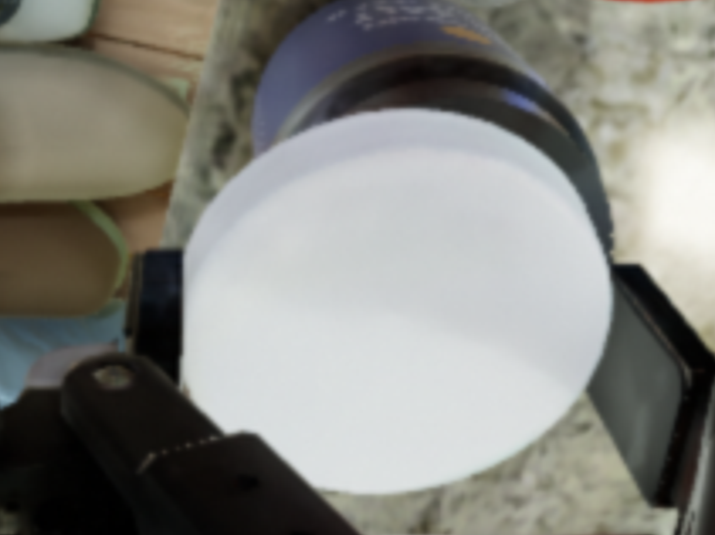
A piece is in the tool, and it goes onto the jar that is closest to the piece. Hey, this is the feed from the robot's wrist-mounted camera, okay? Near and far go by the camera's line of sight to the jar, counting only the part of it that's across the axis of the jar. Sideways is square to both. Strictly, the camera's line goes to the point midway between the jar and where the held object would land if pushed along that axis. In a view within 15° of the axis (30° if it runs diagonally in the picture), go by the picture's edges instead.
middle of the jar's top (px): (452, 265)
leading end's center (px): (390, 298)
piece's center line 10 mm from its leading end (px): (399, 340)
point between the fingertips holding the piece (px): (385, 301)
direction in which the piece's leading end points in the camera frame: [-0.01, -0.66, 0.75]
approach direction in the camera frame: [-0.01, -0.49, 0.87]
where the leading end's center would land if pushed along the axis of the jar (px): (378, 259)
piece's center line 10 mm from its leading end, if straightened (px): (400, 328)

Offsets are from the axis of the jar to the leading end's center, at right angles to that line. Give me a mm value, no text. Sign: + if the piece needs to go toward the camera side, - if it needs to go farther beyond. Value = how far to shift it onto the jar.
-6.1

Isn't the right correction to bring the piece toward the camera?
No

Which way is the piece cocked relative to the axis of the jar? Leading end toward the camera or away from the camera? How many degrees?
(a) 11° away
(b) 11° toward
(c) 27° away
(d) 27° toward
b

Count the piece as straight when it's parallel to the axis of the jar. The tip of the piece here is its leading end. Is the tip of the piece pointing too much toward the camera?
Yes

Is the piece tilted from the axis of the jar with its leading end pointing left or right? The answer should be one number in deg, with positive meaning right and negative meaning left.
5

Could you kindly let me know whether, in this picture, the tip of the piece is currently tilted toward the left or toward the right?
The tip is tilted toward the right.
